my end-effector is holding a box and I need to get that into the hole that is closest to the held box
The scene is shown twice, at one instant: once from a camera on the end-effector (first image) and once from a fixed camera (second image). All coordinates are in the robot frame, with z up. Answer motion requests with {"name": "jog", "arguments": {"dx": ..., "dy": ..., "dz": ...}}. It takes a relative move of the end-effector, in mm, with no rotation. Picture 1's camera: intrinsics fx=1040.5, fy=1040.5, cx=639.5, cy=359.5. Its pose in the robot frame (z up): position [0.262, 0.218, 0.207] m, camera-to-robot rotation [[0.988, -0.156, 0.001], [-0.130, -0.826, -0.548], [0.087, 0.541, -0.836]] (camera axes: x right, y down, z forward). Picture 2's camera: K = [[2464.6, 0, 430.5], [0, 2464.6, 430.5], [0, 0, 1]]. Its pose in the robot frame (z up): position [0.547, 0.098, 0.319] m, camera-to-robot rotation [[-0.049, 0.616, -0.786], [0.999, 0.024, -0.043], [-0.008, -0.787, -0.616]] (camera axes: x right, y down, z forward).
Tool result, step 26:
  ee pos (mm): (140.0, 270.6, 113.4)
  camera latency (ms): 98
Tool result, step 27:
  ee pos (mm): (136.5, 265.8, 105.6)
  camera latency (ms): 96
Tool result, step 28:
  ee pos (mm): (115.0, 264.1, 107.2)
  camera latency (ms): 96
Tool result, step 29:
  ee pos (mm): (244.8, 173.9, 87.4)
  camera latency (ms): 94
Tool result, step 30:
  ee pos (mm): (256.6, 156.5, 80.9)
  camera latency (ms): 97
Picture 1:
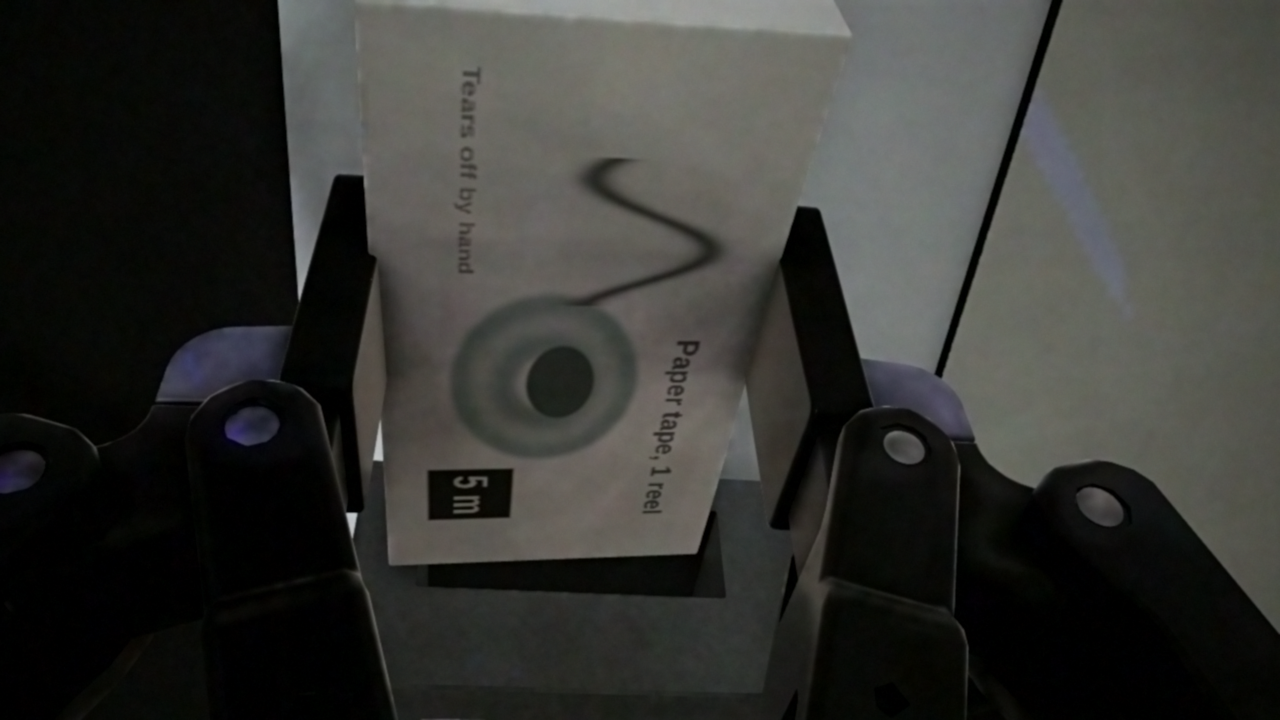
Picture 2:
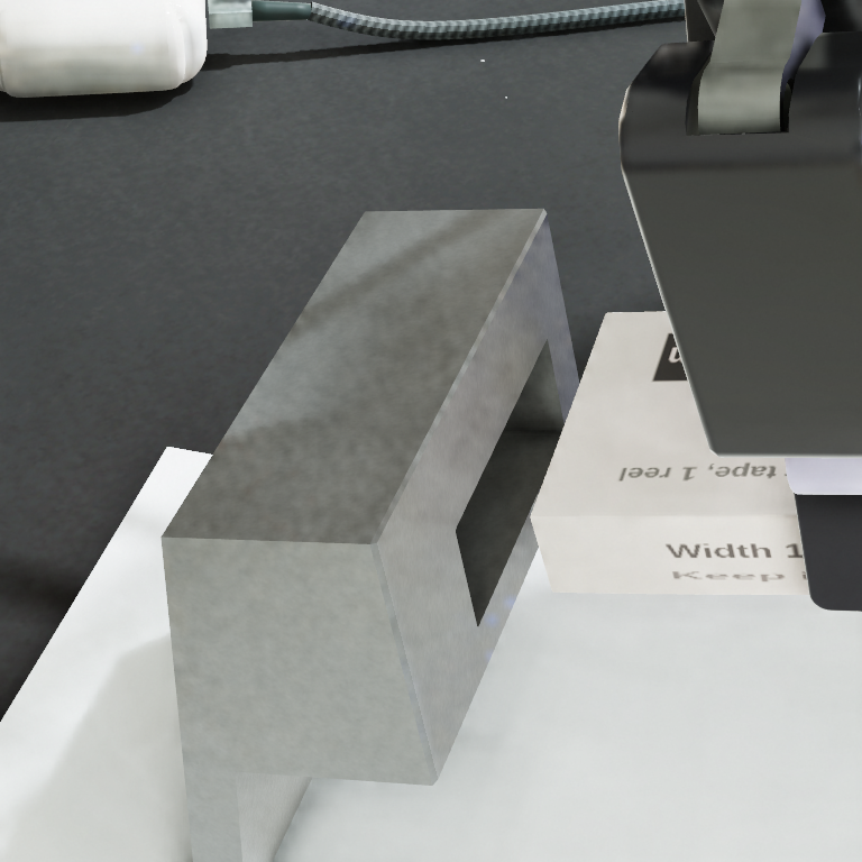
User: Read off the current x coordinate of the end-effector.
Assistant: 256.6
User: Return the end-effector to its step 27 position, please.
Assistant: {"name": "jog", "arguments": {"dx": -120.1, "dy": 109.3, "dz": 24.7}}
